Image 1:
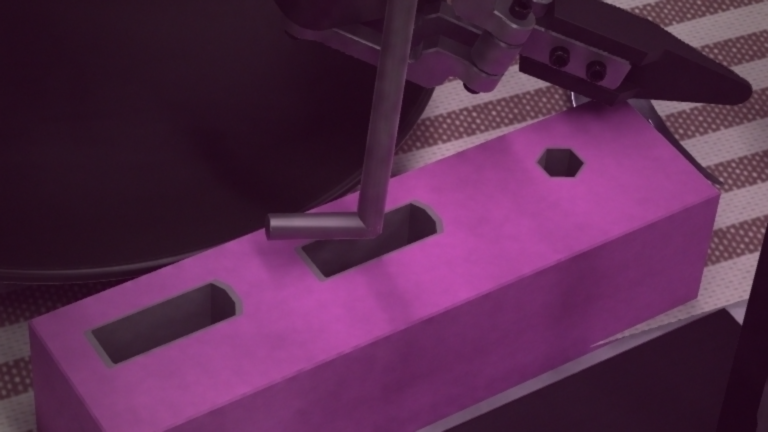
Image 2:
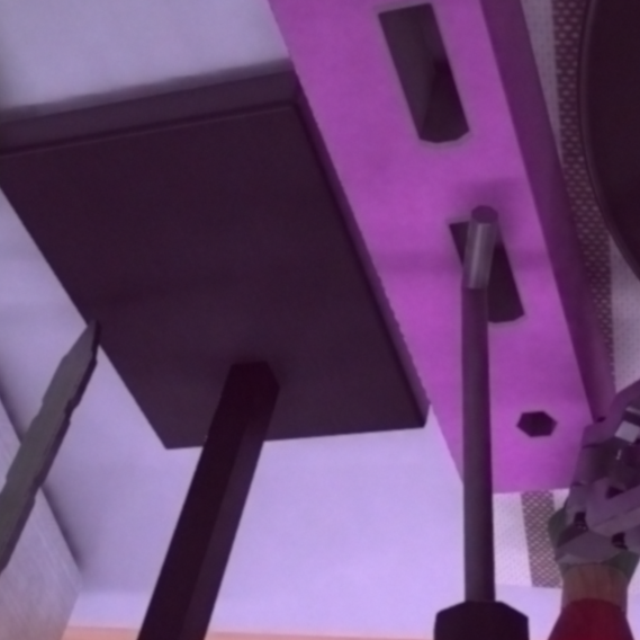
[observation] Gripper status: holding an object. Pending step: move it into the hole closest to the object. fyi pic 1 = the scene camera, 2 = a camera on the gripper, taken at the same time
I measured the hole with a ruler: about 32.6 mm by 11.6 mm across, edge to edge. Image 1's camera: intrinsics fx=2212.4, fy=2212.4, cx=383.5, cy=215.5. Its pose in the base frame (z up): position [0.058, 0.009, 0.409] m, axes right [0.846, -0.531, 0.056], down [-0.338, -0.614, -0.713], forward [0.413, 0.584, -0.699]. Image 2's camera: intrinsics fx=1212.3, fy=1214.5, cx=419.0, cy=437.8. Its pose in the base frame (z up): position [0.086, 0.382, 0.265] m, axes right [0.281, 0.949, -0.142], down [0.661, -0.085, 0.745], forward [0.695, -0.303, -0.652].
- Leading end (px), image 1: (323, 236)
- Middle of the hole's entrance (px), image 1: (372, 238)
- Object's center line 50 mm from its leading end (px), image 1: (348, 53)
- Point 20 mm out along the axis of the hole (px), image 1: (376, 177)
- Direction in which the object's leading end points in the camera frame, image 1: [-0.13, 0.81, 0.58]
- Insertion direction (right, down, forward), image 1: [-0.06, 0.71, 0.70]
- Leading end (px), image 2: (478, 247)
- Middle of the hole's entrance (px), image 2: (488, 273)
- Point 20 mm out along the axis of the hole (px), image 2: (479, 330)
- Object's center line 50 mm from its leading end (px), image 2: (482, 422)
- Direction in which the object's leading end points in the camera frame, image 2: [0.01, -0.82, 0.57]
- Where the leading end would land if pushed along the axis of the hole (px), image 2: (480, 230)
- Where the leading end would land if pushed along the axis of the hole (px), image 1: (322, 254)
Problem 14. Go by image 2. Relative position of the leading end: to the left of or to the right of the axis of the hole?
Left
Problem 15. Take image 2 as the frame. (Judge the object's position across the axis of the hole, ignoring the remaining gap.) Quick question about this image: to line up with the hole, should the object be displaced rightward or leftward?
It should be displaced rightward.
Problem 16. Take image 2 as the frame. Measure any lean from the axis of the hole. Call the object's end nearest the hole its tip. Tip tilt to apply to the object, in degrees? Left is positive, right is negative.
-8°
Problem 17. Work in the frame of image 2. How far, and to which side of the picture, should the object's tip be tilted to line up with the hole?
8° to the right
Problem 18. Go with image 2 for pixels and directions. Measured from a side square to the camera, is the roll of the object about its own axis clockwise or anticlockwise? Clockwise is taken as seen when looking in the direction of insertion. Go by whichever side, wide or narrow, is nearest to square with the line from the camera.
Clockwise
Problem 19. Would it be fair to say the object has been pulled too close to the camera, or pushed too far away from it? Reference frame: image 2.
pulled
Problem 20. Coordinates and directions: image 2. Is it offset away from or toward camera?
Toward
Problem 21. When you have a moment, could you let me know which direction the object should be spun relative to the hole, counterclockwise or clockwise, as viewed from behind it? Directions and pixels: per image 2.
Counterclockwise
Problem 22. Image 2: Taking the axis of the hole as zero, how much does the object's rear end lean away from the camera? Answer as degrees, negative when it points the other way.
6
